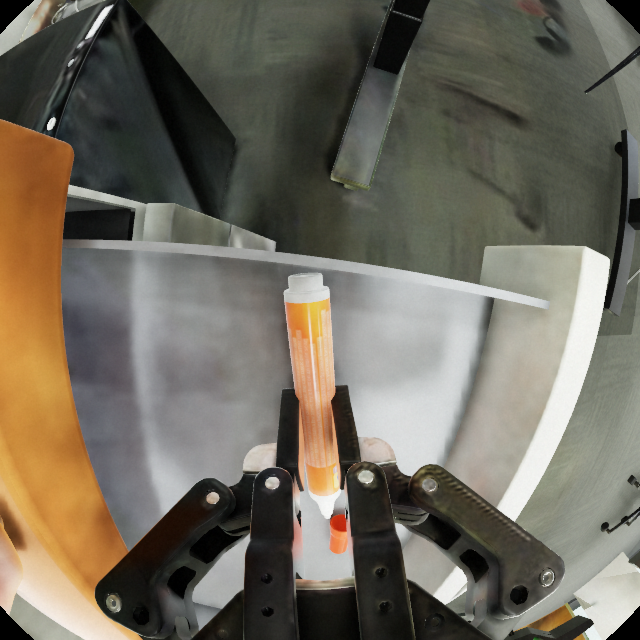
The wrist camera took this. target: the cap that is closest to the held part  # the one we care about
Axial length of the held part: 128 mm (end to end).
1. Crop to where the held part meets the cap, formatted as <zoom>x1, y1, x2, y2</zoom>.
<zoom>270, 460, 370, 560</zoom>
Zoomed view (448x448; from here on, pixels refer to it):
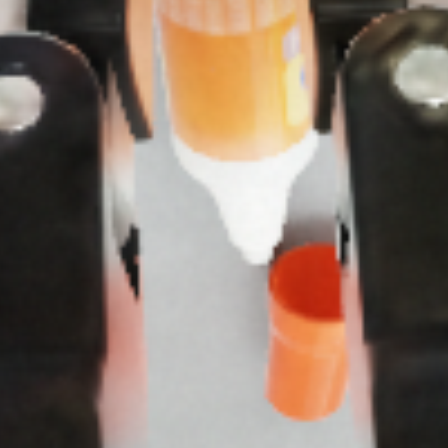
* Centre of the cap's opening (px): (324, 282)
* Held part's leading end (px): (258, 255)
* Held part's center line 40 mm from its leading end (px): (235, 37)
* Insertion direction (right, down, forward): [-0.06, 0.98, 0.21]
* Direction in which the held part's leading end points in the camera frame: [0.07, 0.96, 0.27]
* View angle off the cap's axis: 39°
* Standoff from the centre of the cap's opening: 10.2 mm
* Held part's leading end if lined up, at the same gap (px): (332, 234)
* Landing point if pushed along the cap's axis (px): (252, 303)

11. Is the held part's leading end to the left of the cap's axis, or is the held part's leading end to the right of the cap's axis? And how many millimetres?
Left, 8.7 mm

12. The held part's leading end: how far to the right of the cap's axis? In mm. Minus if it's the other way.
-8.7

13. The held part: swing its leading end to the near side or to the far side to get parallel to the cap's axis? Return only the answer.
Near side

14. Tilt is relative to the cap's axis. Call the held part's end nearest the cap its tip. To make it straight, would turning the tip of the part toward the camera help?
Yes

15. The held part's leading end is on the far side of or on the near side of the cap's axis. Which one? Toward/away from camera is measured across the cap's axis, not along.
Near side
